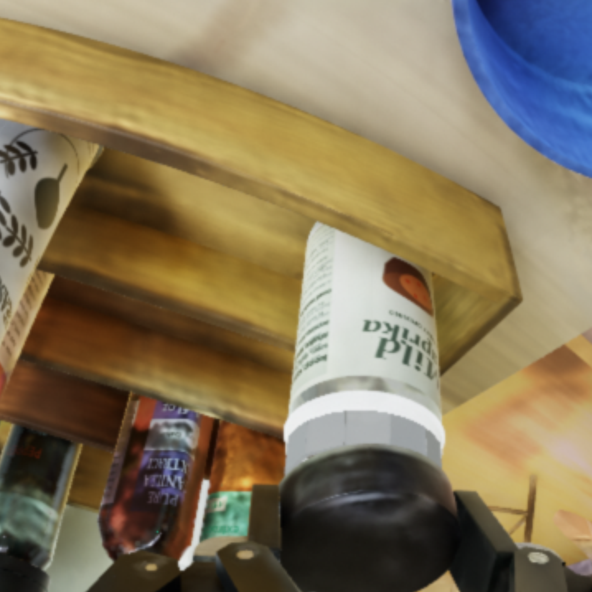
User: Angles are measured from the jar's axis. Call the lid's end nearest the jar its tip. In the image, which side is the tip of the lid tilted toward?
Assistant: Left

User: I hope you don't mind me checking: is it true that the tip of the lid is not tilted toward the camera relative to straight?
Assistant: Yes

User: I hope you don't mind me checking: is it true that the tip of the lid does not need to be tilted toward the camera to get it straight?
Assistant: No
